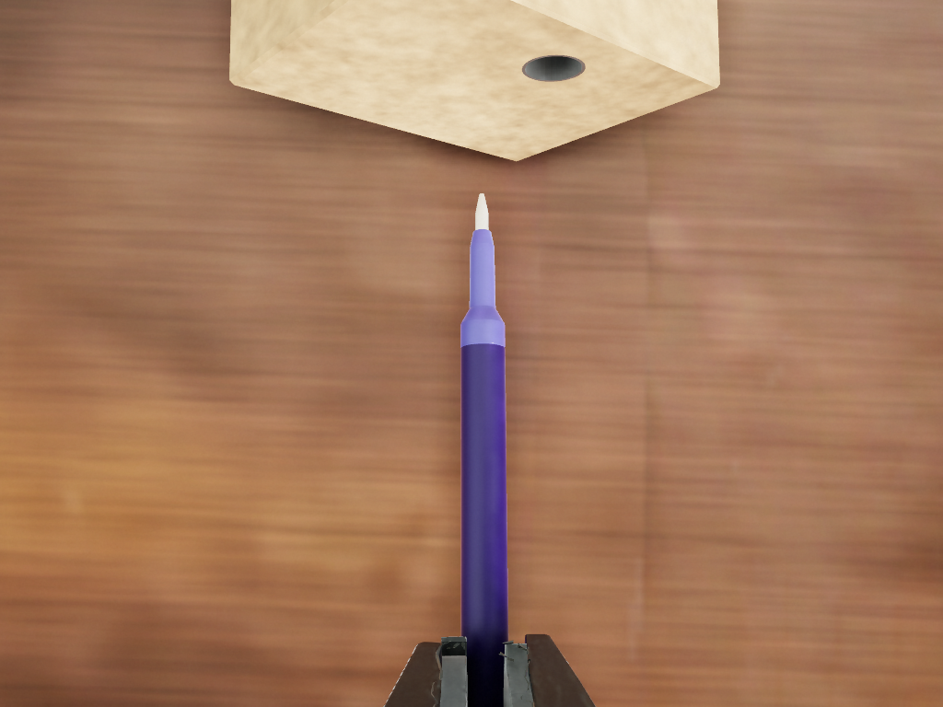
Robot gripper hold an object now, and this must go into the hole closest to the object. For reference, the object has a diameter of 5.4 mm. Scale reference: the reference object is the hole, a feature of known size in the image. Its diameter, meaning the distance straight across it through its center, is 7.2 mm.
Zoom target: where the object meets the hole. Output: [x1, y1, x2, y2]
[260, 50, 710, 500]
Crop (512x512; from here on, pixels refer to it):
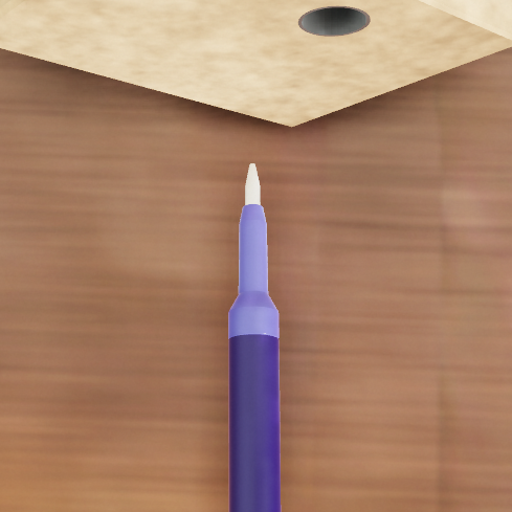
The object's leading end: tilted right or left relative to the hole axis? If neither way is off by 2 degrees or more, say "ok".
ok
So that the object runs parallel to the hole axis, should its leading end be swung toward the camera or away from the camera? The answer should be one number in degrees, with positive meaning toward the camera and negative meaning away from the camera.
+7.2
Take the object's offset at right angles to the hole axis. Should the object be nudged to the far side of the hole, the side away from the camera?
No
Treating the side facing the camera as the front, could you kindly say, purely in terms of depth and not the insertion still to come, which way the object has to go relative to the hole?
Toward the front
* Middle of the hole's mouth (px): (334, 21)
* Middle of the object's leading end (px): (252, 164)
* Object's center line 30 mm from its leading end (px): (254, 433)
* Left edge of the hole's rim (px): (301, 22)
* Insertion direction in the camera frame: [0.00, -1.00, 0.10]
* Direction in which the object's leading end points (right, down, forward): [0.00, -0.97, 0.22]
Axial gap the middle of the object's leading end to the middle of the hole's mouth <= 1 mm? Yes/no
No
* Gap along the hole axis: 15.6 mm
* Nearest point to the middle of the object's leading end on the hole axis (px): (335, 159)
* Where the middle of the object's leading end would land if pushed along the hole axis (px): (251, 28)
